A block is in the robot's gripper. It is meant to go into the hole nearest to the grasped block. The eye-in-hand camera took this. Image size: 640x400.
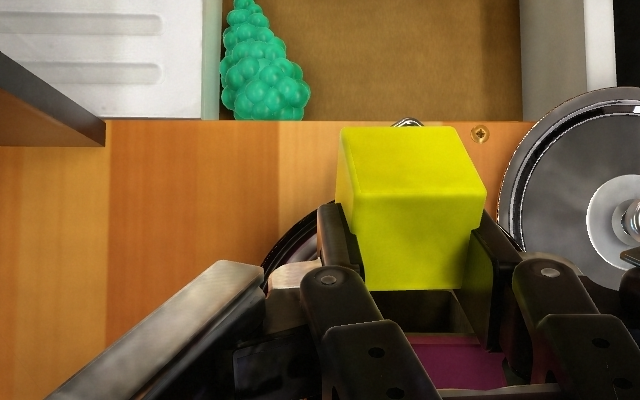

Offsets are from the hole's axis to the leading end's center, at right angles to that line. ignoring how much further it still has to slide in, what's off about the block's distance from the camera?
it's too close

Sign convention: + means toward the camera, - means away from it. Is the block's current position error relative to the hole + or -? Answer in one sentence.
The error is +.

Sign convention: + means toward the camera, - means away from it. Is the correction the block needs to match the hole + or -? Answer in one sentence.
The correction is -.

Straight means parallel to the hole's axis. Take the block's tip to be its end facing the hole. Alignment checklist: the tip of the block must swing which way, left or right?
right

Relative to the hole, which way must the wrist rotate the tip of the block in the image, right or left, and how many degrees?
Right, 5 degrees

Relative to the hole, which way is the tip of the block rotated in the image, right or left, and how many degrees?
Left, 5 degrees

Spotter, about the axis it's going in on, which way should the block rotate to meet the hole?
Clockwise

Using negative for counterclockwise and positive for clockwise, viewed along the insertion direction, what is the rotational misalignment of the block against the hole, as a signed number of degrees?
-4°

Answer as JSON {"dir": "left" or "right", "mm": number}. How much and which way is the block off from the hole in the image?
{"dir": "left", "mm": 3}

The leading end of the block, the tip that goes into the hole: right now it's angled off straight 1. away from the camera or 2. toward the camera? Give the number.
1

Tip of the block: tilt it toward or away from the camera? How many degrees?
Toward, 24°
